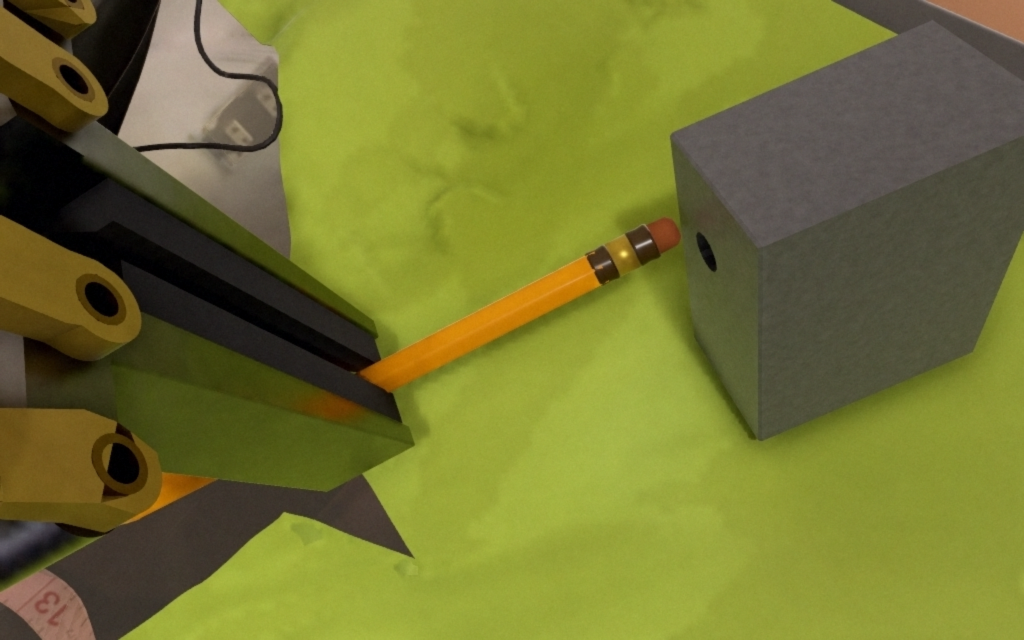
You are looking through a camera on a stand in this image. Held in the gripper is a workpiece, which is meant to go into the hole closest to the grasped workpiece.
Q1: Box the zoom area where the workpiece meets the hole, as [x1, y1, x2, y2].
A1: [480, 60, 750, 330]
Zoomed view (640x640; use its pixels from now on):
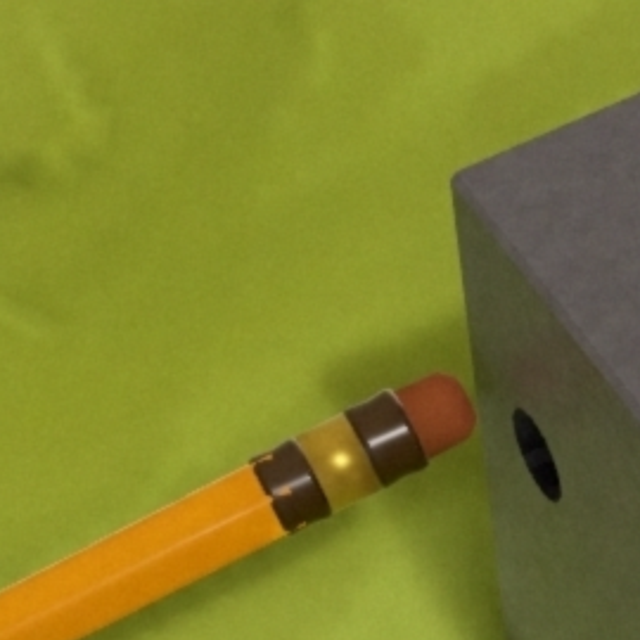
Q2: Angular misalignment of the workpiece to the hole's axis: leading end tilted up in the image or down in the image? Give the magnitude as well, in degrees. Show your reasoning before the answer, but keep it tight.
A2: Leading end at (467, 397)
30 mm back along its center line: (138, 564)
If it were straight, that would be at (127, 543)
The difference has a component of 23.5 px down in the image
At about 12.14 px/mm, that's 23.5 / 12.14 = 1.9 mm
Its rear end leans asin(1.9 / 30) = 4° that way, so its leading end points up in the image
So: 4° up
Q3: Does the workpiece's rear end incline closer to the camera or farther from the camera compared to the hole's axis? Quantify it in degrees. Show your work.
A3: If it were straight, the workpiece would be seen about 76° from end-on
It's seen about 82° from end-on
Its rear end leans 82 - 76 = 6° farther from the camera, so its leading end points closer to the camera
So: 6° farther
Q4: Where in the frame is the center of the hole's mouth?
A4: (536, 455)
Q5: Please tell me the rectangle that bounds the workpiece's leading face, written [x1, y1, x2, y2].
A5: [449, 364, 484, 430]
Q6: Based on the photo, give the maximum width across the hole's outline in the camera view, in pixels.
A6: 103
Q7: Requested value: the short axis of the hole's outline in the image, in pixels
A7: 27
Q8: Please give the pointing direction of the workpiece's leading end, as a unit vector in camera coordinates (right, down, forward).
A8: [0.89, -0.45, -0.12]
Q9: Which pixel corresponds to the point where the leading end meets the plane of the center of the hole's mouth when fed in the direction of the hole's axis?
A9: (501, 382)
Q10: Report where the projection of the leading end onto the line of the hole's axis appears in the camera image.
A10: (501, 470)
